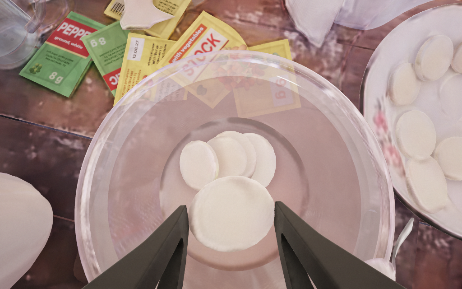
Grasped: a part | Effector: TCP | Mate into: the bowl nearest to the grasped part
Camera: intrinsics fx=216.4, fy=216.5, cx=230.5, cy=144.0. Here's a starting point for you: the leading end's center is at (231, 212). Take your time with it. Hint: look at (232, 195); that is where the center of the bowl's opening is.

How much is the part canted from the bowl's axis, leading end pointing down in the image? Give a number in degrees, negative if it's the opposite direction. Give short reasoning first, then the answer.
Leading end at (231, 212)
10 mm back along its center line: (231, 219)
If it were straight, that would be at (231, 215)
The difference has a component of 4.2 px down in the image
At about 2.17 px/mm, that's 4.2 / 2.17 = 1.9 mm
Its rear end leans asin(1.9 / 10) = 11° that way, so its leading end points up in the image
Answer: -11
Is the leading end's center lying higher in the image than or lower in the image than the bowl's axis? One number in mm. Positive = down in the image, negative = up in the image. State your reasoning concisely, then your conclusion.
Leading end at (231, 212), bowl at (232, 195)
Gap along the axis ≈ 6.0 mm
Pushed straight in, it lands at (231, 210)
Its miss has a component of 14.9 px down in the image
Scale that way ≈ 1.85 px/mm
Offset = 14.9 / 1.85 = 8.1 mm
Answer: 8.1
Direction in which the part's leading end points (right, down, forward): [0.01, -0.04, 1.00]
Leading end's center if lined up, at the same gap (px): (232, 196)
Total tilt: 11°
